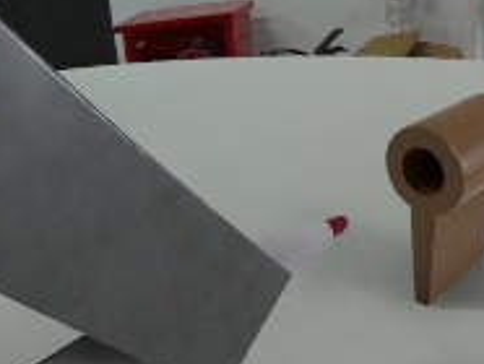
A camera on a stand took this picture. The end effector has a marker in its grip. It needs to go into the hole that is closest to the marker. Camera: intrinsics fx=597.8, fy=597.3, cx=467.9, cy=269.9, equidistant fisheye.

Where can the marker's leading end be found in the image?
(346, 219)
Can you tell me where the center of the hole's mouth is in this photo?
(422, 172)
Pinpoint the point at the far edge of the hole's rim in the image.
(406, 181)
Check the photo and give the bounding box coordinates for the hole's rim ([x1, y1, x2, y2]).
[402, 147, 444, 196]
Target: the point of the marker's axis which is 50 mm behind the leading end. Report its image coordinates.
(162, 329)
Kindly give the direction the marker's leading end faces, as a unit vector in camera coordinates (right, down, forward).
[0.52, -0.43, 0.73]
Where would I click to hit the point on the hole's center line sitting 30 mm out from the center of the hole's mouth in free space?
(340, 223)
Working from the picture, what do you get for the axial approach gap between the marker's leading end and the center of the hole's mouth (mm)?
24.4 mm
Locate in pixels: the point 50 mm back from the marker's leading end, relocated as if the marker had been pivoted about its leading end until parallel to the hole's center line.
(164, 339)
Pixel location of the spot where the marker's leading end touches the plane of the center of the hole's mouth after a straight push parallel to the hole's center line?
(411, 179)
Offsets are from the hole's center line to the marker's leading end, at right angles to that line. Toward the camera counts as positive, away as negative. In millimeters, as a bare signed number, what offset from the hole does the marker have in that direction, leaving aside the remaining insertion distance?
-4.6
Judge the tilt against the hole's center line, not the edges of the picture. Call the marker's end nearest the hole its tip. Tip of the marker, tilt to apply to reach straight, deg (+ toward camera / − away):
2°
